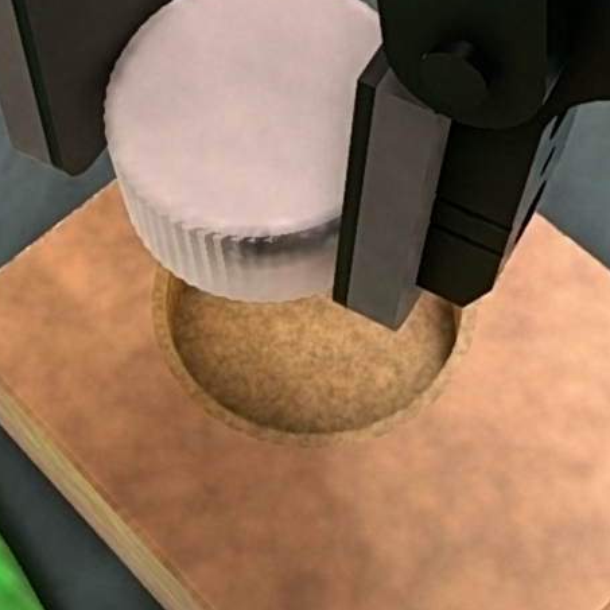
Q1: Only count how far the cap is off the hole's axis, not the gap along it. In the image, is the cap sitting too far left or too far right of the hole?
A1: Left
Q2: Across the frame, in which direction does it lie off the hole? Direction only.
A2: left
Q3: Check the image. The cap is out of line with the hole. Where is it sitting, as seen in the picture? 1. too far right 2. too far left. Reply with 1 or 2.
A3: 2
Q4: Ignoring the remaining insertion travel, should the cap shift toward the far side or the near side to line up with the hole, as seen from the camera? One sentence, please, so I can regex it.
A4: It should shift toward the near side.
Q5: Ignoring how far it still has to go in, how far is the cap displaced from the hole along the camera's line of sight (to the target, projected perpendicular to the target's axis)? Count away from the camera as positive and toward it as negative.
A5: +1 mm
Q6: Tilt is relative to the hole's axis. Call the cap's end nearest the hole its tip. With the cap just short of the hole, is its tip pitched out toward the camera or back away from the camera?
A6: Back away from the camera
